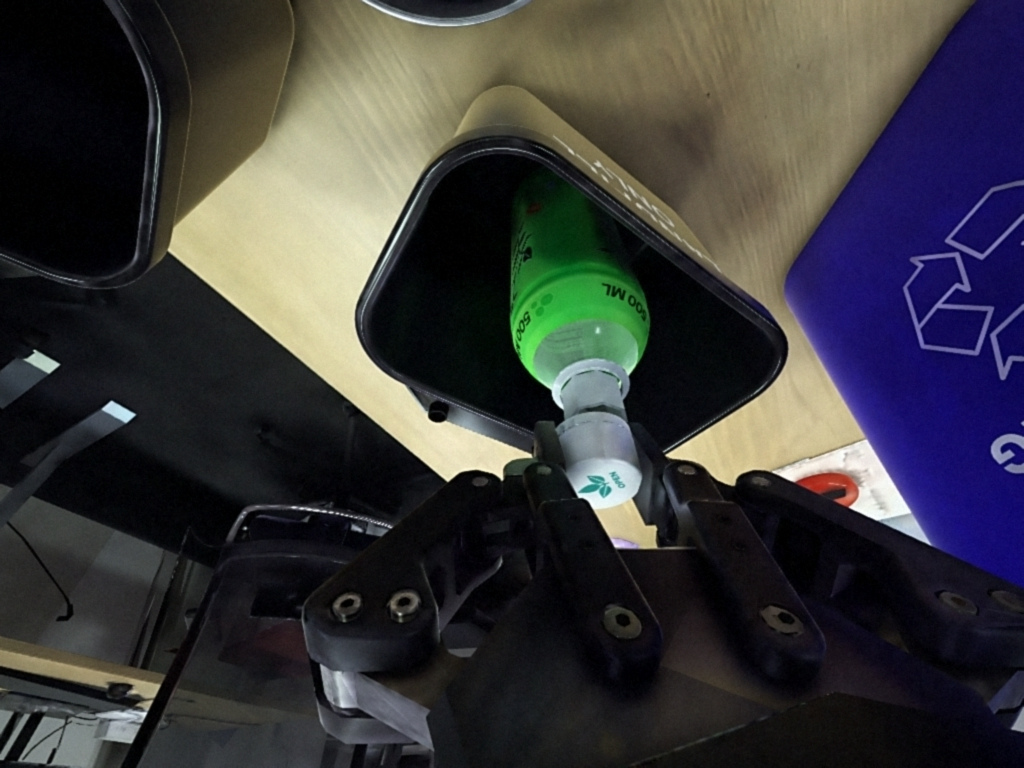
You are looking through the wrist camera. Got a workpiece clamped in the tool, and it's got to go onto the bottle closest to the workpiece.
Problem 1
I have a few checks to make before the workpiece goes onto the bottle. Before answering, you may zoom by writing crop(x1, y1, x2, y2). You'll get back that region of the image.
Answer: crop(550, 380, 680, 510)
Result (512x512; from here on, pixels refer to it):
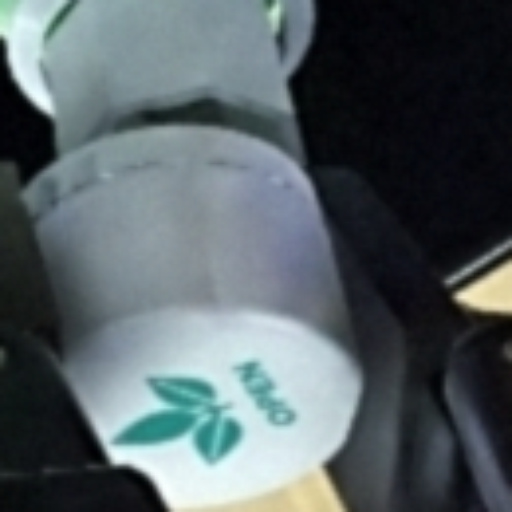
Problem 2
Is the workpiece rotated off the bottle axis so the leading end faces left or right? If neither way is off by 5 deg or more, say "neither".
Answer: neither
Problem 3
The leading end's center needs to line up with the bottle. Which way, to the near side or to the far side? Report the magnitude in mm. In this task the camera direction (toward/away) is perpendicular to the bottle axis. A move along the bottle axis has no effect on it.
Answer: Far side, 1 mm
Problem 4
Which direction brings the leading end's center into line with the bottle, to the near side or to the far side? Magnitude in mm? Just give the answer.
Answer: Far side, 1 mm
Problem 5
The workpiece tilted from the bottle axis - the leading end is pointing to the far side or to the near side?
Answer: Far side
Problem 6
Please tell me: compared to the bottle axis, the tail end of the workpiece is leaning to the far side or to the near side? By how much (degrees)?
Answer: Near side, 2 deg
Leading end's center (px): (158, 232)
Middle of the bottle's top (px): (184, 172)
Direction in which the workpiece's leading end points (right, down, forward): [-0.01, -0.67, 0.75]
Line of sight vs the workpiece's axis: 50 deg
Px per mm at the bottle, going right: 10.4
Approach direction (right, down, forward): [0.00, -0.69, 0.72]
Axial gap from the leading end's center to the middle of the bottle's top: 8 mm
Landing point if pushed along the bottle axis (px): (148, 170)
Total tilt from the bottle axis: 2 deg
